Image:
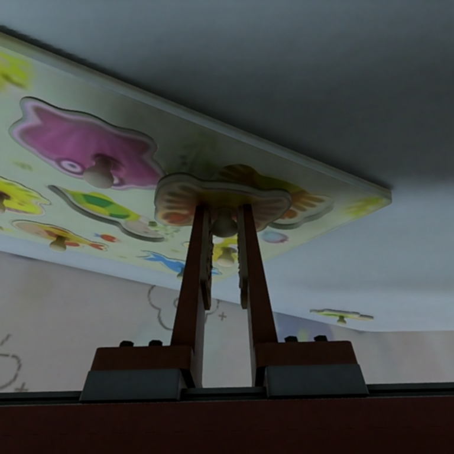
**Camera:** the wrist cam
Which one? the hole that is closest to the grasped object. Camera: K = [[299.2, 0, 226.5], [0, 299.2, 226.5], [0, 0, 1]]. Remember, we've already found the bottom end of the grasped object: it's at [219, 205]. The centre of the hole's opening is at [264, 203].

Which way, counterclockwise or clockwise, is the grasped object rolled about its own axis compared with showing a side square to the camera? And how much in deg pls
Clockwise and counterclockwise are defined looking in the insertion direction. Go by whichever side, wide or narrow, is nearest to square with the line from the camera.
17.9° clockwise
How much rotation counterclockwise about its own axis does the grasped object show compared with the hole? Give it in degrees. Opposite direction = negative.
5.7
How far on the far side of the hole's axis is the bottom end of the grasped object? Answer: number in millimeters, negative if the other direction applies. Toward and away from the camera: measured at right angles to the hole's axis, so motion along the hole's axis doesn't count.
-4.4
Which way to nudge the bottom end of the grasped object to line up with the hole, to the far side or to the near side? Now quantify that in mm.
4.4 mm to the far side
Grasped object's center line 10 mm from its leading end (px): [220, 224]
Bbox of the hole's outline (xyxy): [201, 164, 333, 229]
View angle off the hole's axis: 61.3°
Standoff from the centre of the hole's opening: 6.6 mm
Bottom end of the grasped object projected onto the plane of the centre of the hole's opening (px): [221, 192]
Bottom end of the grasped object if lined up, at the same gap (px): [263, 215]
